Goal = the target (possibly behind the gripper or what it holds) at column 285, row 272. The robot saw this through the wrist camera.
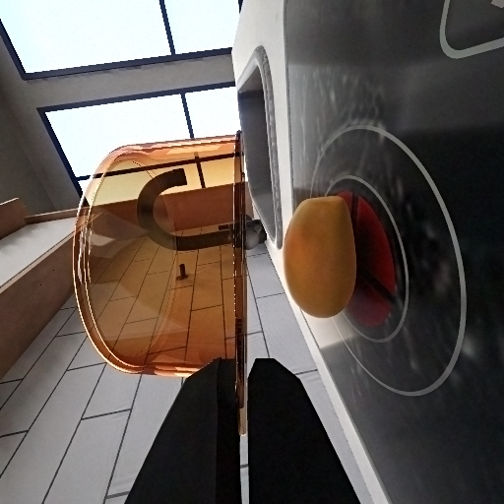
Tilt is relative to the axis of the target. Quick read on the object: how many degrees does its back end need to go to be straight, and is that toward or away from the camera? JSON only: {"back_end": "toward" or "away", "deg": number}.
{"back_end": "toward", "deg": 2}
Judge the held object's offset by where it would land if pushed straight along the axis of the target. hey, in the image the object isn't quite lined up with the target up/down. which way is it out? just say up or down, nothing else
up
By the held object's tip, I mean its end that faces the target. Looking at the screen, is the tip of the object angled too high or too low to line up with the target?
Too low
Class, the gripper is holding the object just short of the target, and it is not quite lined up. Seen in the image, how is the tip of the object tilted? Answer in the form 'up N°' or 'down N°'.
down 9°
